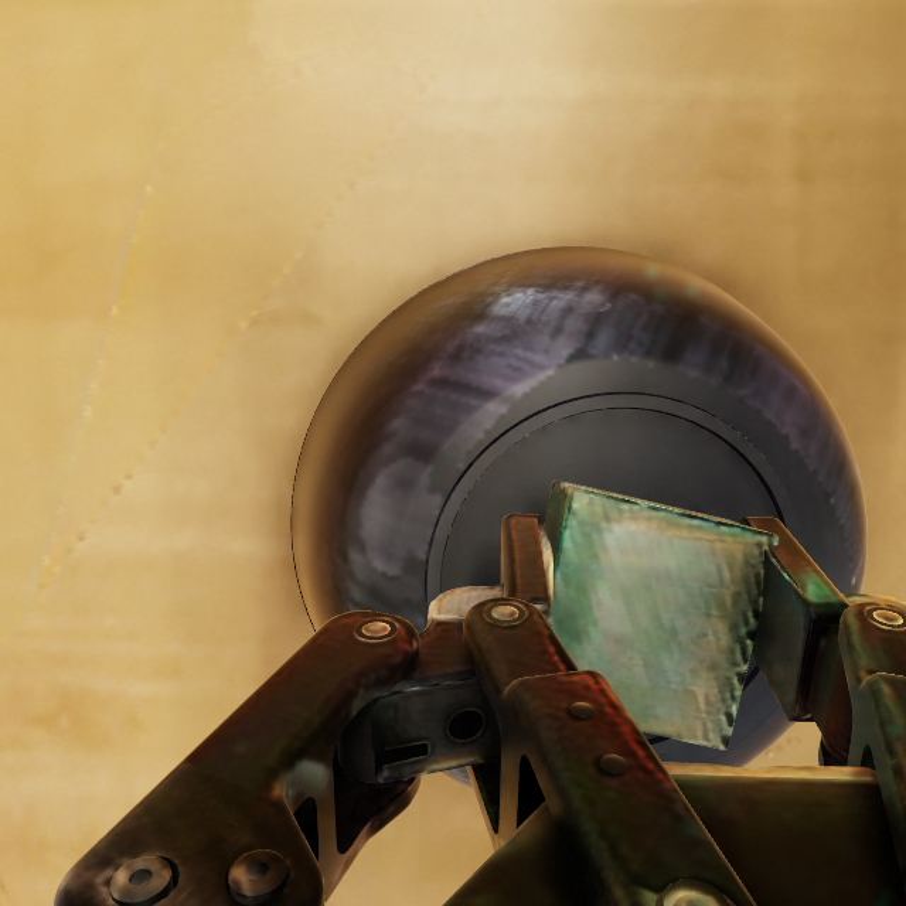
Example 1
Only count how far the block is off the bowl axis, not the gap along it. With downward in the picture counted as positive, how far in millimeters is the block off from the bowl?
-5.8 mm
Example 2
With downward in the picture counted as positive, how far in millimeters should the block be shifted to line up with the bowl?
+5.8 mm
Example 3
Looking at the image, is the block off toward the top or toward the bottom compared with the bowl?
It's off toward the top of the image.
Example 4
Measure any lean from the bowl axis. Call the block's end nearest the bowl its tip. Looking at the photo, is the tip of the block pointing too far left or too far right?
It's pointing too far right.
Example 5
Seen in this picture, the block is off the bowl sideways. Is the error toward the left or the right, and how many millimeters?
Toward the left, 3.9 mm
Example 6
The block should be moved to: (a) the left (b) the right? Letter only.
b
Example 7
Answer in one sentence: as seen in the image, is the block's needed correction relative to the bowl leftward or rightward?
Its needed correction is rightward.
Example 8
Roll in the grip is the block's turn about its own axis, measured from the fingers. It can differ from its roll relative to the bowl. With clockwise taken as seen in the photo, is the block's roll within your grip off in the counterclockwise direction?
No
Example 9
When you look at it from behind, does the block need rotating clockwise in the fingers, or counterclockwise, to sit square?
counterclockwise
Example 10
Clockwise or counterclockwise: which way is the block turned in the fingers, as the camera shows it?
clockwise
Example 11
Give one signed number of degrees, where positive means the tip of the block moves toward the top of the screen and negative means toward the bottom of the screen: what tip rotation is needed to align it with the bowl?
5.2
